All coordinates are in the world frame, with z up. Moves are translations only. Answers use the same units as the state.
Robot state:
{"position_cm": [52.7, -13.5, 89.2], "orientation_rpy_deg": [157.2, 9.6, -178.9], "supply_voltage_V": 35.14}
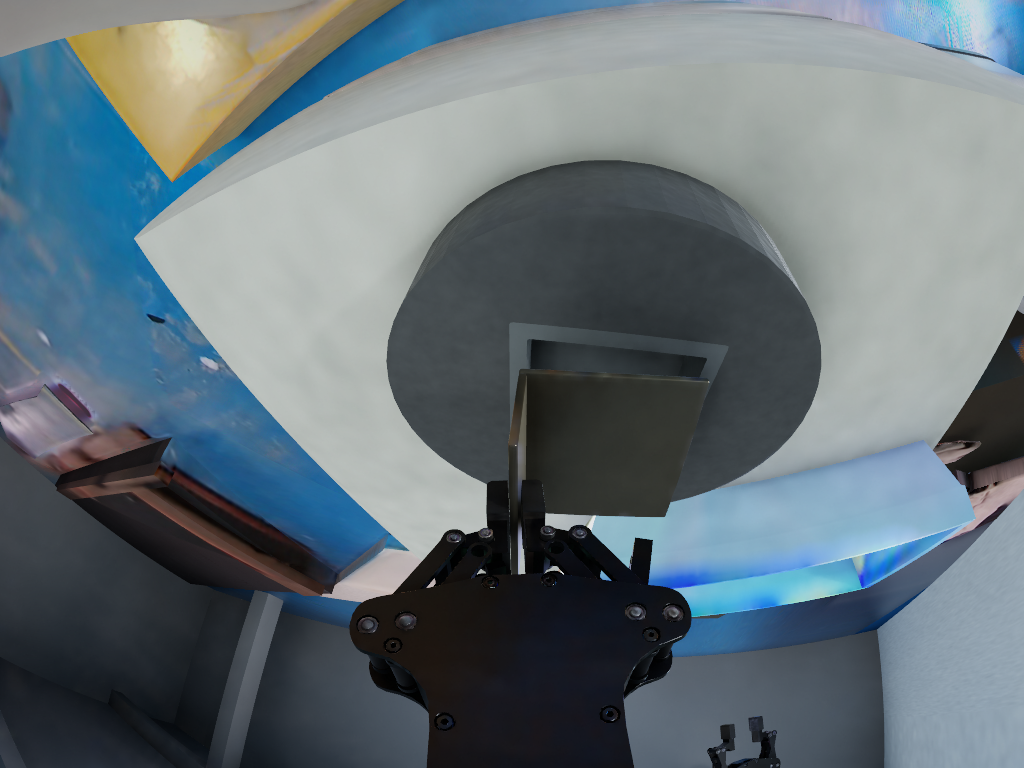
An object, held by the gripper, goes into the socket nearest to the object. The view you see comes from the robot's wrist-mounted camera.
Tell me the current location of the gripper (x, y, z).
[52.7, -13.5, 89.2]
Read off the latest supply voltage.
35.14 V
